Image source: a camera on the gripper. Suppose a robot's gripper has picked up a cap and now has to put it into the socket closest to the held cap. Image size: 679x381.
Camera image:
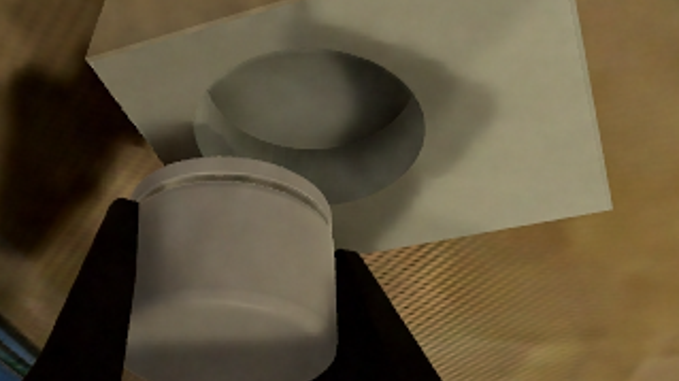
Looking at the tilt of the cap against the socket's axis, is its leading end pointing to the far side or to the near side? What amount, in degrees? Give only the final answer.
near side, 5 degrees
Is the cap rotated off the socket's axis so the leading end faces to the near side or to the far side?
near side
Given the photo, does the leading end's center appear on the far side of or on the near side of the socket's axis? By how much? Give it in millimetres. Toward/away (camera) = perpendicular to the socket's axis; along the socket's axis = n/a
far side, 7.6 mm
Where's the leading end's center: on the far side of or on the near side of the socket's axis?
far side
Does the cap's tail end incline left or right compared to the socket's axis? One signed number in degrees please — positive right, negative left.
2
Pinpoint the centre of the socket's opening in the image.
[308, 135]
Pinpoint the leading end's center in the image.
[229, 215]
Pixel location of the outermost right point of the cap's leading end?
[330, 220]
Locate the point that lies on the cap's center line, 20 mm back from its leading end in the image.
[220, 345]
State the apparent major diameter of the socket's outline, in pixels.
231 px
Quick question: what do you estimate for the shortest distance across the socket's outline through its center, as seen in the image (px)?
157 px
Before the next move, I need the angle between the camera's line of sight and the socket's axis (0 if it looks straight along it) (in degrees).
47 degrees
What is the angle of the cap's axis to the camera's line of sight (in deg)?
58 degrees
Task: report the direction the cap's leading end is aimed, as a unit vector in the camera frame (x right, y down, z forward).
[0.04, -0.73, 0.68]
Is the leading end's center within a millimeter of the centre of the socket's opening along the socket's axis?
no
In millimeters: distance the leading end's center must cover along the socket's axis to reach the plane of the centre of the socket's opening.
10.6 mm
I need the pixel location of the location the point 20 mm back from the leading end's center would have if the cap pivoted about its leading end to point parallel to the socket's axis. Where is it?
[216, 339]
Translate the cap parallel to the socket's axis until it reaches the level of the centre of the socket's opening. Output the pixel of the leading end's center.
[235, 162]
